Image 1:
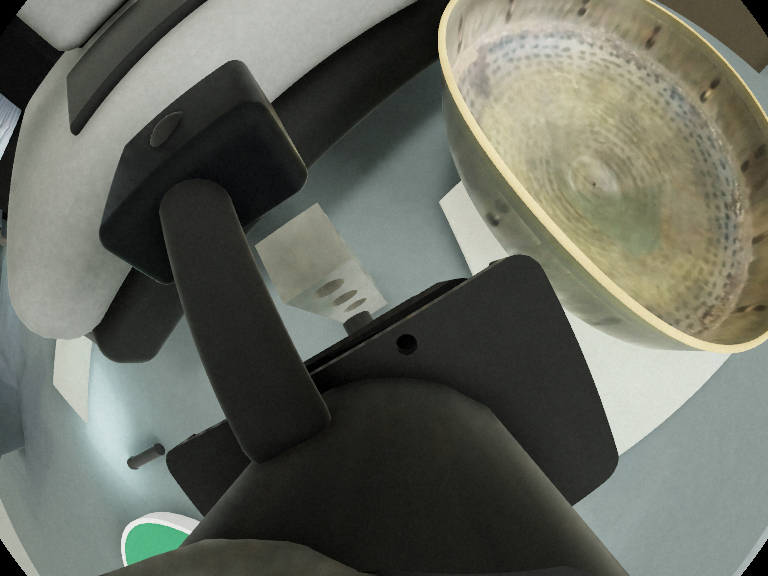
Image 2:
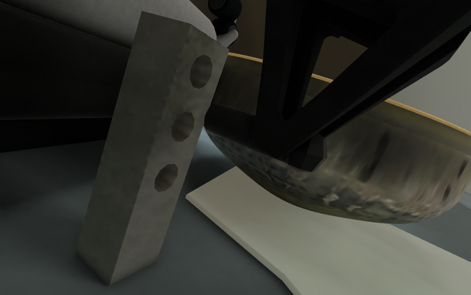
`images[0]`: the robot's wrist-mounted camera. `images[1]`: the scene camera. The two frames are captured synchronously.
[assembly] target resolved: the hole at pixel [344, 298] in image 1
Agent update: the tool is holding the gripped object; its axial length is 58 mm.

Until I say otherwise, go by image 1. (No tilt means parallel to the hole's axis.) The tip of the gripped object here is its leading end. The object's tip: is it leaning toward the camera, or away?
away

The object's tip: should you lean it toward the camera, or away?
toward

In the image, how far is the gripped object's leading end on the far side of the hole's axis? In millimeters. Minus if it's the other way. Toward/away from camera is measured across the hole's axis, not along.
-11

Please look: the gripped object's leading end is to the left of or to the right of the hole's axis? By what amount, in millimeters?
1 mm left

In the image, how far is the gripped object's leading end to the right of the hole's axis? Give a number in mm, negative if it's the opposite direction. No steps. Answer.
-1
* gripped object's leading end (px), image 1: (355, 318)
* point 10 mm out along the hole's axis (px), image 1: (353, 313)
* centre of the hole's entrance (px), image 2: (183, 127)
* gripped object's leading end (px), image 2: (213, 117)
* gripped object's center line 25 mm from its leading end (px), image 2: (256, 133)
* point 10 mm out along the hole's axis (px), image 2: (197, 134)
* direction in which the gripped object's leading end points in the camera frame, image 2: [-0.83, -0.33, 0.45]
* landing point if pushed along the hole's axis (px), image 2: (190, 107)
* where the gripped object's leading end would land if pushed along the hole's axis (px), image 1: (340, 294)

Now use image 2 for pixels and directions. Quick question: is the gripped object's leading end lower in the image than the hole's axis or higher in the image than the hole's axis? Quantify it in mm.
11 mm higher
